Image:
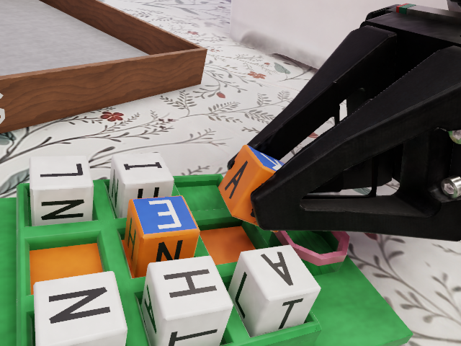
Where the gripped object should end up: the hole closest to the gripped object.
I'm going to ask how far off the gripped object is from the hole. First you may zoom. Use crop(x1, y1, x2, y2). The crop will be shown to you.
crop(110, 120, 320, 330)
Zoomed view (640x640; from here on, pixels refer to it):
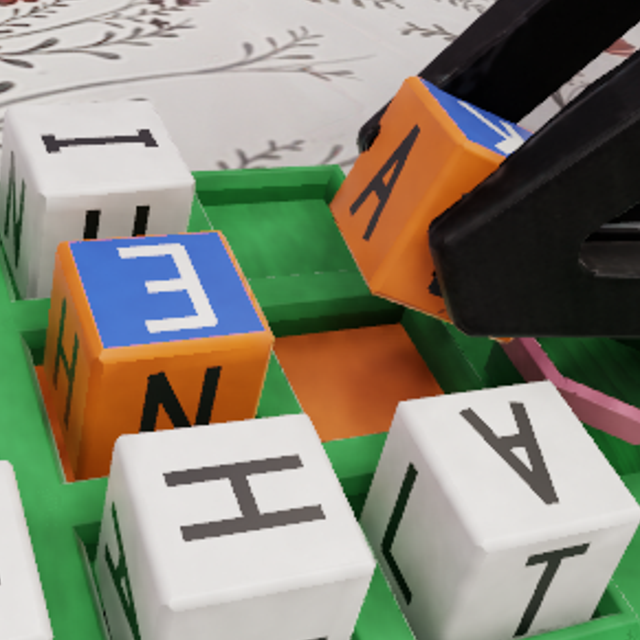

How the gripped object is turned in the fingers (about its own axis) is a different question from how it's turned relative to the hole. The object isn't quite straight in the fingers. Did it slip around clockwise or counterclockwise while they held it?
It slipped around clockwise, 6 degrees.

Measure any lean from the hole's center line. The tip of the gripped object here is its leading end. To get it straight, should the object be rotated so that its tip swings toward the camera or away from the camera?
Away from the camera

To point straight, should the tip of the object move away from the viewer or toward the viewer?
away

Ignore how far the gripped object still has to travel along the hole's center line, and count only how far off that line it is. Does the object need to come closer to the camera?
No.

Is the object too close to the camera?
Yes.

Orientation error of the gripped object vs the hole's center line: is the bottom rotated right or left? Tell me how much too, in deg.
left, 14°

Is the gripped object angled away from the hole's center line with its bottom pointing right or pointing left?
left

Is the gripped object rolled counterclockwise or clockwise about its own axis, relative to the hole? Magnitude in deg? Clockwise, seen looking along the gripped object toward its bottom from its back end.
clockwise, 12°

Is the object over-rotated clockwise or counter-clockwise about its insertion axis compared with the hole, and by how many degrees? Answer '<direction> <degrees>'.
clockwise 12
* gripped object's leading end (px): [414, 277]
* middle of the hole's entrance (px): [369, 359]
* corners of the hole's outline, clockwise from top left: [253, 307], [412, 291], [491, 412], [319, 440]
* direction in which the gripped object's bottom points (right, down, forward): [-0.50, 0.83, 0.26]
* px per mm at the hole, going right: 7.9
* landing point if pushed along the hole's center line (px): [382, 379]
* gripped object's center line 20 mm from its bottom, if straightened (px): [459, 136]
